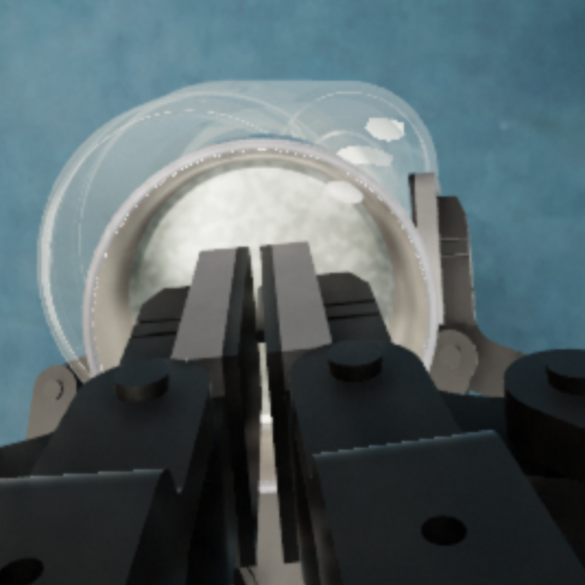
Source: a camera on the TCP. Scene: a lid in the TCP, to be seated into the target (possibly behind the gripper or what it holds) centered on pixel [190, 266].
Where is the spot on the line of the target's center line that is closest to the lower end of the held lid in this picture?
(174, 277)
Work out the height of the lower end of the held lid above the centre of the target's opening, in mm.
8
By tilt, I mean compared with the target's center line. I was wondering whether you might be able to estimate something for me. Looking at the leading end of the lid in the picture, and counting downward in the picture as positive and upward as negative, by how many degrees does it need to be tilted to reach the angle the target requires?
+2°
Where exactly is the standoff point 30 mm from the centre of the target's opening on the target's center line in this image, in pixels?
(121, 311)
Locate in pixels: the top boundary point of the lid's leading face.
(263, 133)
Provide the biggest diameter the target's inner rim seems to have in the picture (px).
304
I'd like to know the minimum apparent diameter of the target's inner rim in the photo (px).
279
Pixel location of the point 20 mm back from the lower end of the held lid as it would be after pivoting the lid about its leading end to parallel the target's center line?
(227, 306)
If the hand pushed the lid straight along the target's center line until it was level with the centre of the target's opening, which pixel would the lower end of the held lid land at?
(274, 264)
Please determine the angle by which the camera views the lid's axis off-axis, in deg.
16
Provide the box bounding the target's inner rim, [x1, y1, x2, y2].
[53, 117, 337, 417]
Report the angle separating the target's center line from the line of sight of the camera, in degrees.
23
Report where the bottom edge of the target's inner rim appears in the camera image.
(190, 418)
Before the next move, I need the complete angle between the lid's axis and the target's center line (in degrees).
14
